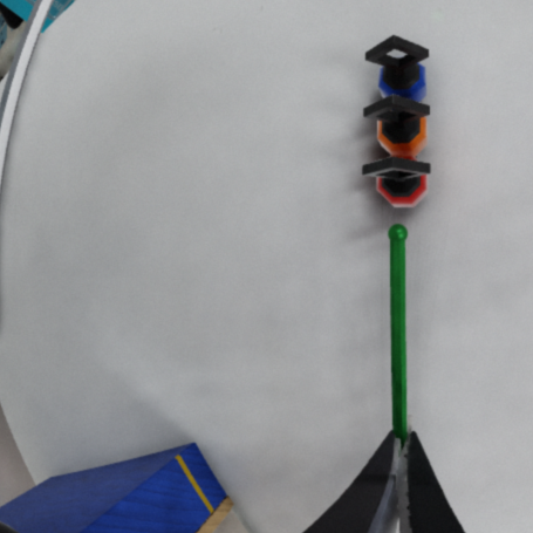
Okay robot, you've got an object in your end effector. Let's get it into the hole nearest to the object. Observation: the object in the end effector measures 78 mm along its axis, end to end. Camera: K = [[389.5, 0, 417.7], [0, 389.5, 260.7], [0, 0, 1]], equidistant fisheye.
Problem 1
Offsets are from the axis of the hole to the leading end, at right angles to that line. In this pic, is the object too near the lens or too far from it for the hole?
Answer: Too near
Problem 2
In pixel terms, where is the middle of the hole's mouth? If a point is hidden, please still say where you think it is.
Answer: [396, 115]
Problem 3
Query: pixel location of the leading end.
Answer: [397, 223]
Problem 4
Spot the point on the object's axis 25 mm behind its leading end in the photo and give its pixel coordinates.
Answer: [398, 317]
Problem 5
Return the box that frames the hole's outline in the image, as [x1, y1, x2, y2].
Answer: [375, 108, 417, 122]
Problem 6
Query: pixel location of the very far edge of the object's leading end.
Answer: [397, 224]
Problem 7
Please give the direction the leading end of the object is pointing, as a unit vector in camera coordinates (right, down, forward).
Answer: [-0.01, -1.00, 0.02]
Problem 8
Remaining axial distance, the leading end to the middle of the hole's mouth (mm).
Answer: 31 mm
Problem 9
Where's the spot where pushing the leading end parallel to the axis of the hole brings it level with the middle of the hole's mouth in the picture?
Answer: [397, 111]
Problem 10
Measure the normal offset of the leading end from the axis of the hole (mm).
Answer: 3
